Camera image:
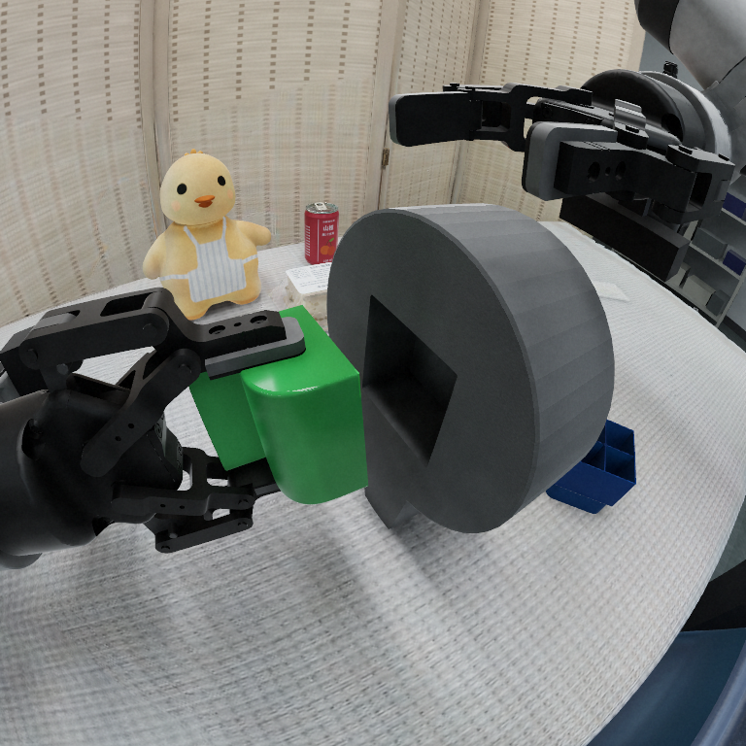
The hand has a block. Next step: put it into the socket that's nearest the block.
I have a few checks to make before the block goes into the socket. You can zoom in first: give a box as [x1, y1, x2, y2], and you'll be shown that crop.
[140, 150, 560, 570]
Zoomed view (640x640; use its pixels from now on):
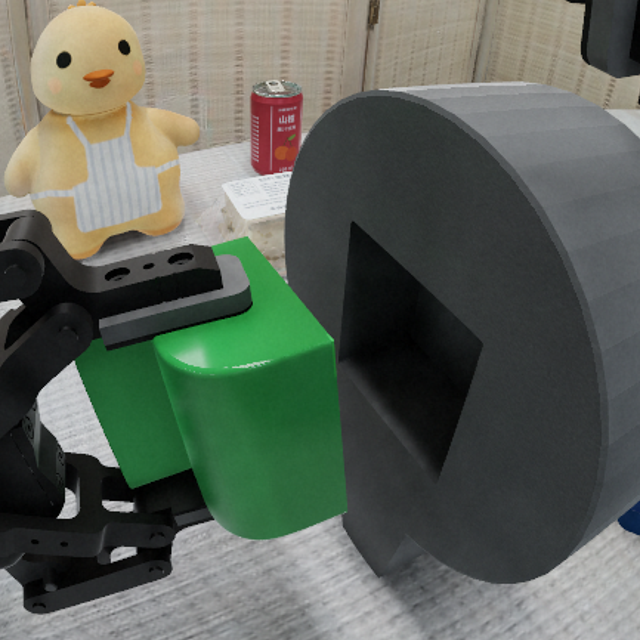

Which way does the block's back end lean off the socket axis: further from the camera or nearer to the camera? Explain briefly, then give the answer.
If it were straight, the block would be seen about 71° from end-on
It's seen about 76° from end-on
Its back end leans 76 - 71 = 5° further from the camera, so its leading end points nearer to the camera
Answer: further

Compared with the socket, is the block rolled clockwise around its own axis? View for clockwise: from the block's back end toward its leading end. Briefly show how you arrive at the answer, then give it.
Across its leading end, its midline runs from (282, 277) to (304, 445)
Matched to the socket, that would run from (289, 287) to (298, 435)
So it's rolled about 9° anticlockwise
Answer: no
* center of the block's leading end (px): (294, 371)
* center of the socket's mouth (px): (395, 355)
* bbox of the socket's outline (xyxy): [337, 219, 484, 485]
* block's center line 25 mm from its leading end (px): (214, 398)
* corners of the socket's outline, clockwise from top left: (351, 219), (484, 343), (436, 485), (337, 363)
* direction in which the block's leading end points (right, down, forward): [0.89, -0.30, 0.35]
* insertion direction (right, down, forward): [0.85, -0.30, 0.43]
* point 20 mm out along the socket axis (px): (341, 375)
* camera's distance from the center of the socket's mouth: 18.2 cm
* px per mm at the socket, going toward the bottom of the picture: 3.1
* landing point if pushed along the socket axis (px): (389, 337)
